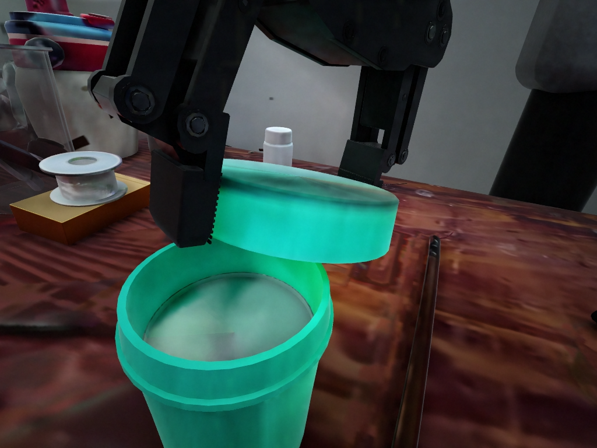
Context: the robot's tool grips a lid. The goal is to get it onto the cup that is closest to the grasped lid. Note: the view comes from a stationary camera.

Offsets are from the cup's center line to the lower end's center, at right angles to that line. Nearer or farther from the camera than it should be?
farther
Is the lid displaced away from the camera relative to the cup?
Yes
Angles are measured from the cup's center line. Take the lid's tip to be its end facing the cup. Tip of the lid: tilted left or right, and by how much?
Left by 8°
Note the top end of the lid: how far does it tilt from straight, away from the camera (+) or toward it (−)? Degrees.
12°
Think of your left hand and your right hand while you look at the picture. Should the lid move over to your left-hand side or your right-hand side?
It should move over to the left-hand side.
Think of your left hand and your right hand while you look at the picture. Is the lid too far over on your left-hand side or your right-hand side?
It's too far over on the right-hand side.
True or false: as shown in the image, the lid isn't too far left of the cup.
True
